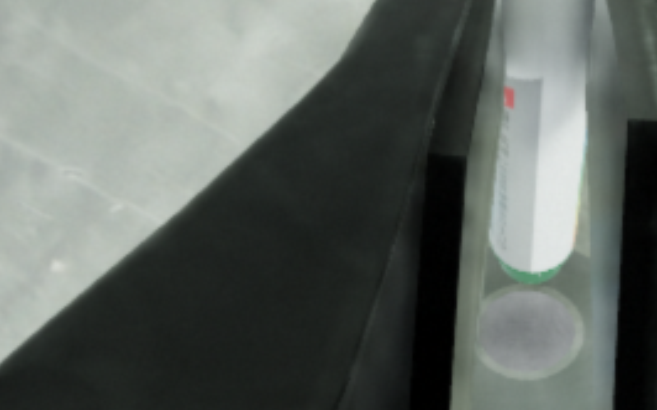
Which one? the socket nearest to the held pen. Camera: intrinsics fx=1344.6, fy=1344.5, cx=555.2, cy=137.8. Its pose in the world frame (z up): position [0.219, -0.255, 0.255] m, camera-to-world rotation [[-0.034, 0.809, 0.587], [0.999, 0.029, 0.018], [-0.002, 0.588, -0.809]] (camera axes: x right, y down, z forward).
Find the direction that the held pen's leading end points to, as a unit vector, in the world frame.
[0.88, -0.01, -0.47]
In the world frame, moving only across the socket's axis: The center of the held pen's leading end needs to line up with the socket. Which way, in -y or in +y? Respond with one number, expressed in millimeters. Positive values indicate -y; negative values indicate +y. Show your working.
Move right ≈ -0.3 mm, along [0.00, 1.00, 0.00]
Move away from the camera ≈ -7.3 mm, along [-0.21, 0.00, -0.98]
y: -0.3 × 1.0 + -7.3 × 0.0 = -0.3 mm
Answer: 0.3
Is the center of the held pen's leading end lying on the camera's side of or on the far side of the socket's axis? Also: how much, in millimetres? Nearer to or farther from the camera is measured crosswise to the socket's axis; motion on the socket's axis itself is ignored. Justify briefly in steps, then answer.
Leading end at [531, 253], socket at [526, 330]
Gap along the axis ≈ 7.2 mm
Pushed straight in, it lands at [530, 285]
Its miss has a component of 45.0 px away from the camera
Scale that way ≈ 6.14 px/mm
Offset = 45.0 / 6.14 = 7.3 mm
Answer: 7.3 mm to the far side
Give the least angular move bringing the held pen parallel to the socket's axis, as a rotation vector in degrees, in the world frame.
[0, -16, 0]
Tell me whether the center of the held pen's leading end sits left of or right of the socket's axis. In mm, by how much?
0.3 mm right
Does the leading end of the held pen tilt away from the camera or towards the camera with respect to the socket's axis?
away
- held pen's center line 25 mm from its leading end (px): [535, 176]
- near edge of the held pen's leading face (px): [530, 285]
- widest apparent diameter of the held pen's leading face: 67 px
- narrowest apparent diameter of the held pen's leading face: 63 px
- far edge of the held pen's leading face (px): [532, 222]
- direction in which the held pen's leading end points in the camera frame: [-0.04, 0.44, 0.90]
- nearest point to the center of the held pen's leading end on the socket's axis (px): [527, 299]
